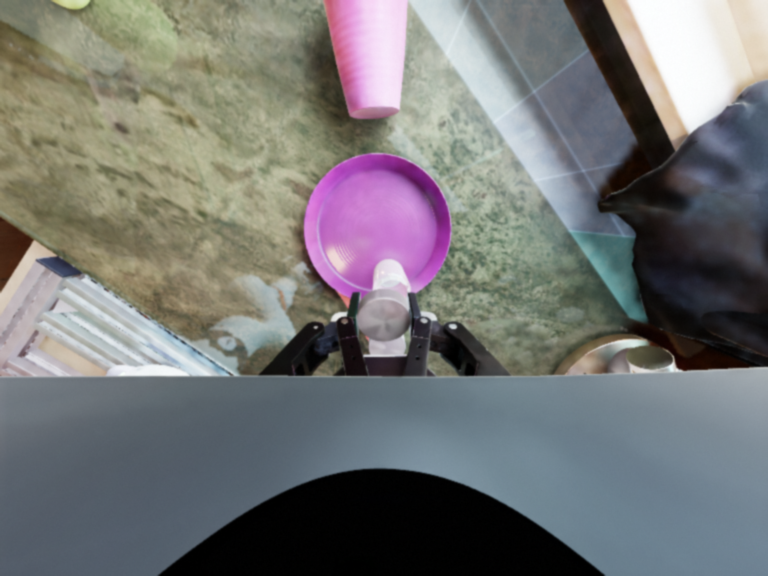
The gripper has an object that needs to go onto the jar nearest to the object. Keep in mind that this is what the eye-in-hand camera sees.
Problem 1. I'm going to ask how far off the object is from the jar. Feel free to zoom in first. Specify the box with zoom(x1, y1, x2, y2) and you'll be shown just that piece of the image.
zoom(330, 250, 450, 370)
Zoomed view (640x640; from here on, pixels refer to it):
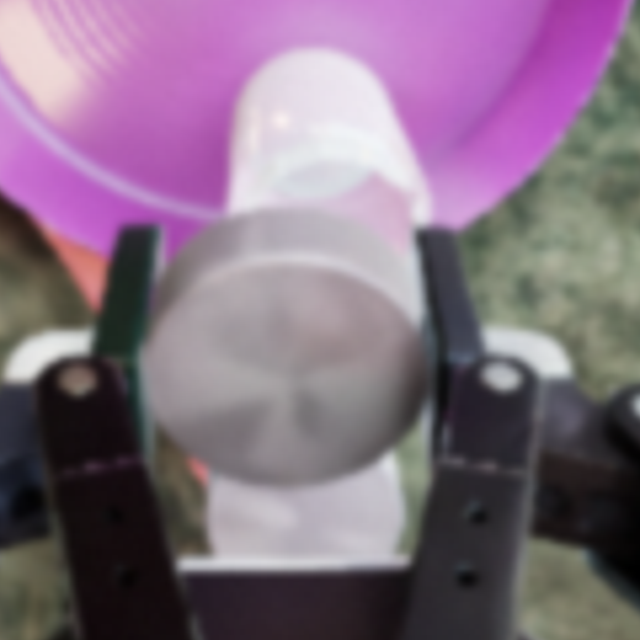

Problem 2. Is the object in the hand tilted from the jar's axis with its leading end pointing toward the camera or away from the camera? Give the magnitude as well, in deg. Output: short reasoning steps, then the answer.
If it were straight, the object would be seen about 24° from end-on
It's seen about 35° from end-on
Its back end leans 35 - 24 = 11° away from the camera, so its leading end points toward the camera
=> Toward, 11 degrees

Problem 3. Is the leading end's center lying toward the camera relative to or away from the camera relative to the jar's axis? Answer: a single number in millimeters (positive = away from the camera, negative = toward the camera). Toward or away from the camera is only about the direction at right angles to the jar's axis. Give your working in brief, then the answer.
Leading end at [286, 322], jar at [333, 242]
Gap along the axis ≈ 48.4 mm
Pushed straight on, it lands at [280, 220]
Its miss has a component of 27.5 px toward the camera
Scale that way ≈ 4.79 px/mm
Offset = 27.5 / 4.79 = 5.7 mm
=> -5.7

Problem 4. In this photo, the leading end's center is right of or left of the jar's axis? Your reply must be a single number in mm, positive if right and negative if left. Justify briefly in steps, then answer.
Leading end at [286, 322], jar at [333, 242]
Gap along the axis ≈ 48.4 mm
Pushed straight on, it lands at [280, 220]
Its miss has a component of 50.1 px left
Scale that way ≈ 5.09 px/mm
Offset = 50.1 / 5.09 = 9.8 mm
=> -9.8
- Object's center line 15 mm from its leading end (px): [287, 381]
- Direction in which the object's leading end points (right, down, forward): [-0.01, -0.49, 0.87]
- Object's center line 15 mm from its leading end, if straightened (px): [289, 364]
